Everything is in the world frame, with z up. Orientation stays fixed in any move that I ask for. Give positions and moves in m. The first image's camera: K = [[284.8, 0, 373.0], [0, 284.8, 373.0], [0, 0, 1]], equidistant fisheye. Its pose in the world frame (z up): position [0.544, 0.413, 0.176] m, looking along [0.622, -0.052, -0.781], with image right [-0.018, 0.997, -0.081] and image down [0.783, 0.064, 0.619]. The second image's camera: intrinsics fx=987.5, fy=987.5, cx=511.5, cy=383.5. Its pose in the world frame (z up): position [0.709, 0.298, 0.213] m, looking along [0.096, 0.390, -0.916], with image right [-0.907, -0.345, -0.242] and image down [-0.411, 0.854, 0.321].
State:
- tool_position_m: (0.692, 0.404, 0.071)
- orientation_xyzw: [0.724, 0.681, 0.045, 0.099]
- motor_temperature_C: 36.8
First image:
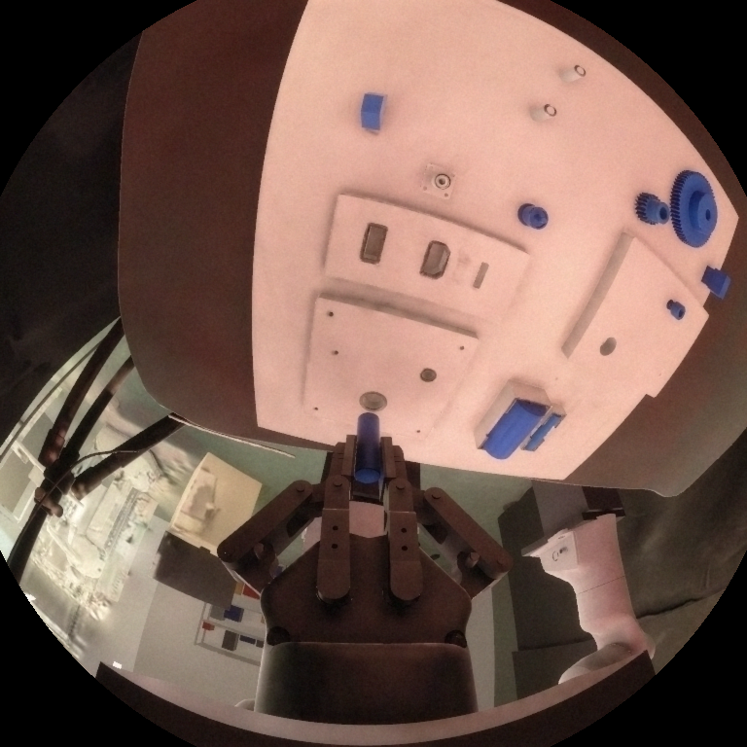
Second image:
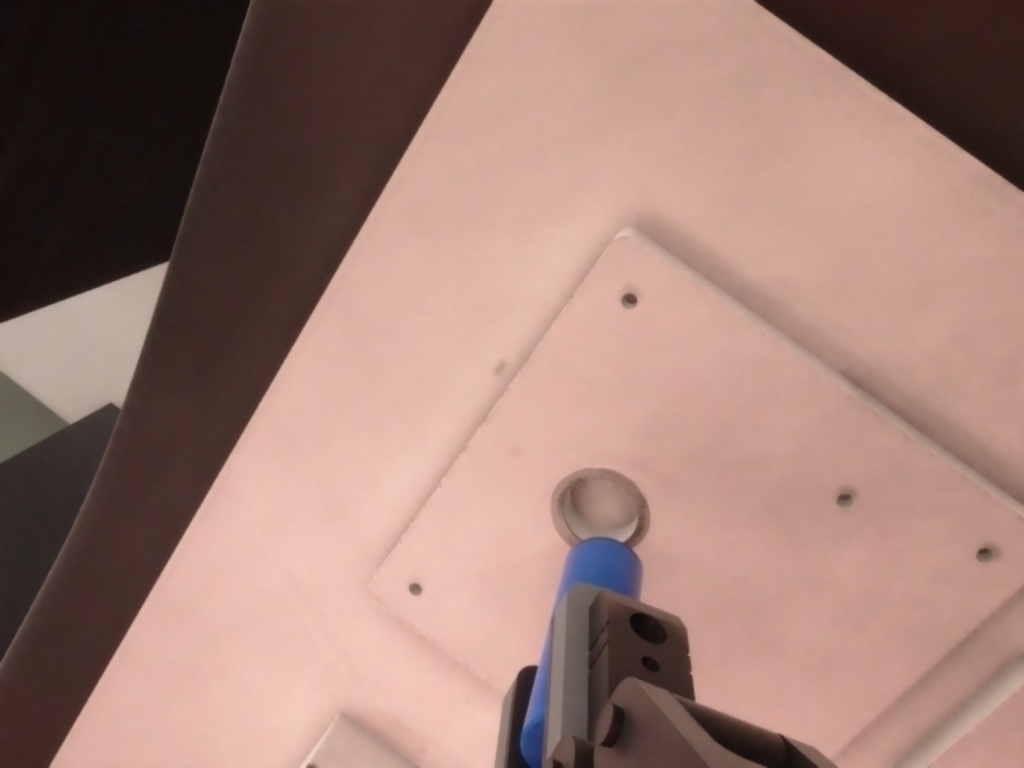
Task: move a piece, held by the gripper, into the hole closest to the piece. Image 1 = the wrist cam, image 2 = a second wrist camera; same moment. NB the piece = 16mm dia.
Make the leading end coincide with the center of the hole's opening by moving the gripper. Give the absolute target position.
(0.696, 0.406, 0.047)
